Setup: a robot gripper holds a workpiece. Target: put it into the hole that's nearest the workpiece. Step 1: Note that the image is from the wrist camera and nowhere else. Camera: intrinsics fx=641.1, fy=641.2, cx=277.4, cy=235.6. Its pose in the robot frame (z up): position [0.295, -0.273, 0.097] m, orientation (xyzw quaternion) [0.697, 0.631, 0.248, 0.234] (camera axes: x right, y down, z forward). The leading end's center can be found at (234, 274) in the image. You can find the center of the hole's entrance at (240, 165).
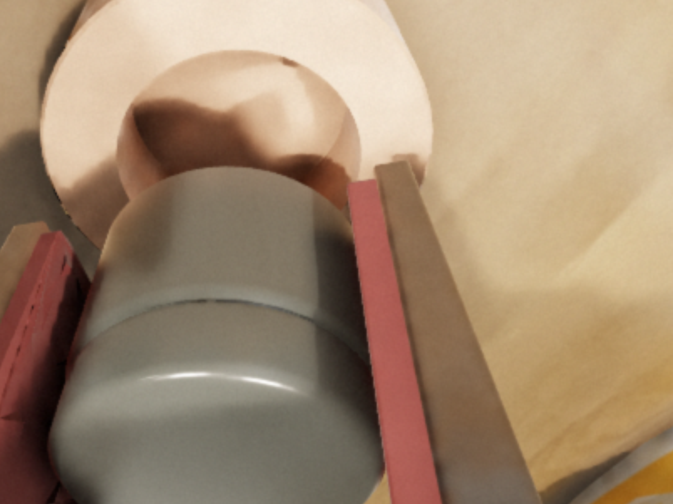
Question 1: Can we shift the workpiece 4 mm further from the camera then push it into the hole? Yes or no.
No. That move goes the wrong way. Swing the workpiece's rear end 3° to the right, pivoting on its leading end. Move the workpiece 4 mm nearer to the camera. Then push it straight in.
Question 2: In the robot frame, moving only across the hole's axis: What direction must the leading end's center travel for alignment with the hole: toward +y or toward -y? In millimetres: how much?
1 mm +y
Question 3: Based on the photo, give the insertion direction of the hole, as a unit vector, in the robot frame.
[0.00, 0.00, -1.00]
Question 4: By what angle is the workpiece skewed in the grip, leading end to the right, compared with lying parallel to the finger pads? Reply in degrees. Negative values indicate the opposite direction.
0
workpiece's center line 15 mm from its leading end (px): (226, 374)
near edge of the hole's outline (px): (240, 49)
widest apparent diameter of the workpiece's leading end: 260 px
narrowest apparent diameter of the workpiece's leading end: 190 px
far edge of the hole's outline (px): (240, 256)
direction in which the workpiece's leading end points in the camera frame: [0.00, -0.64, 0.77]
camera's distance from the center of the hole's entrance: 9.0 cm
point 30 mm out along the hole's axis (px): (241, 327)
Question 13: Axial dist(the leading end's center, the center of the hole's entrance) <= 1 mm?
no
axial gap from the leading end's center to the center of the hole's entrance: 18 mm
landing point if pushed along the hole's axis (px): (234, 187)
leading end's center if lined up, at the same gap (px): (240, 251)
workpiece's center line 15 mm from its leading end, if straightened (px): (234, 374)
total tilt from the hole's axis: 3°
